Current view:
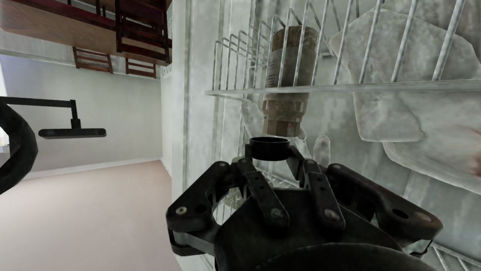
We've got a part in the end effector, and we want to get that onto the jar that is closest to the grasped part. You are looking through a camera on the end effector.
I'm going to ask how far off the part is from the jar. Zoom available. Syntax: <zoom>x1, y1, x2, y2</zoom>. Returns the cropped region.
<zoom>210, 100, 320, 210</zoom>
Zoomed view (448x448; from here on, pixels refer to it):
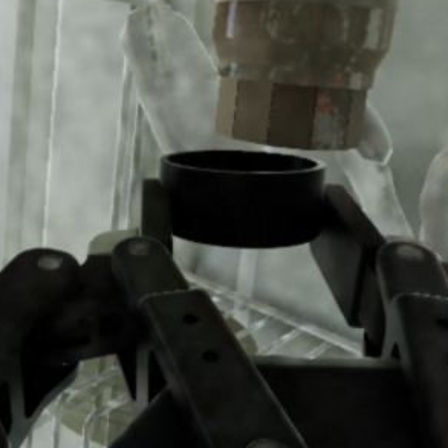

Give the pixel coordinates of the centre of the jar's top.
(284,137)

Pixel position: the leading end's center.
(240,160)

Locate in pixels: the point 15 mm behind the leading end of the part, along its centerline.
(238,213)

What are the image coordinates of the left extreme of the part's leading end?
(160,156)

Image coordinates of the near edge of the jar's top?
(285,149)

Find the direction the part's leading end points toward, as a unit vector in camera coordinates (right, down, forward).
[0.01, -0.99, -0.12]

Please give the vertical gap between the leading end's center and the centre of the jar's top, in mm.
6.7 mm

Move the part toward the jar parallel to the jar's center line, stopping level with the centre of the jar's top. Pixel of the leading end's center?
(243,136)

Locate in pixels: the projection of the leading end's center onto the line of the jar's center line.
(281,160)

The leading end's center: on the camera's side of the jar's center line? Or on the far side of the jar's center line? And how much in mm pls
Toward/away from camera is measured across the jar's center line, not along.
Hard to tell from this view: probably between 17.0 mm to the camera's side and 4.0 mm to the camera's side. I'd look again from closer, or from another side.

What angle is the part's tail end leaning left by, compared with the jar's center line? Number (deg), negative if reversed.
-5

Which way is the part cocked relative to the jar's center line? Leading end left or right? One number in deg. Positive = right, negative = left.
-5

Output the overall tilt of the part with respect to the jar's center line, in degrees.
6 degrees
